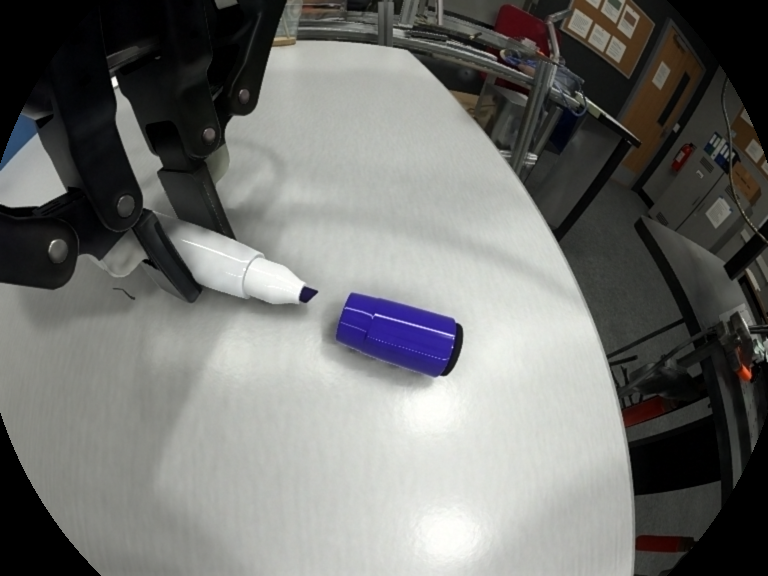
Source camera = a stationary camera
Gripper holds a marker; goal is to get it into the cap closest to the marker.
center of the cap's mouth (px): [343, 316]
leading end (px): [317, 295]
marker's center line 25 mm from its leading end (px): [246, 269]
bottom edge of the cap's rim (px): [336, 337]
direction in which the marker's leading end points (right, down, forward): [0.95, 0.32, 0.00]
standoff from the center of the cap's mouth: 9.7 mm
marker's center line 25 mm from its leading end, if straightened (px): [246, 270]
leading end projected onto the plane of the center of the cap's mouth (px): [348, 306]
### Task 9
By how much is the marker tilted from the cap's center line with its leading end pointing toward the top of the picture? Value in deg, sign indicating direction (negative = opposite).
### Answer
-0.6
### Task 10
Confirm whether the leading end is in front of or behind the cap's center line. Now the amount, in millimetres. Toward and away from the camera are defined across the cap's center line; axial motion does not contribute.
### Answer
Hard to tell from this view: probably between 0.0 mm and 11.0 mm behind. A closer look or another angle would help.
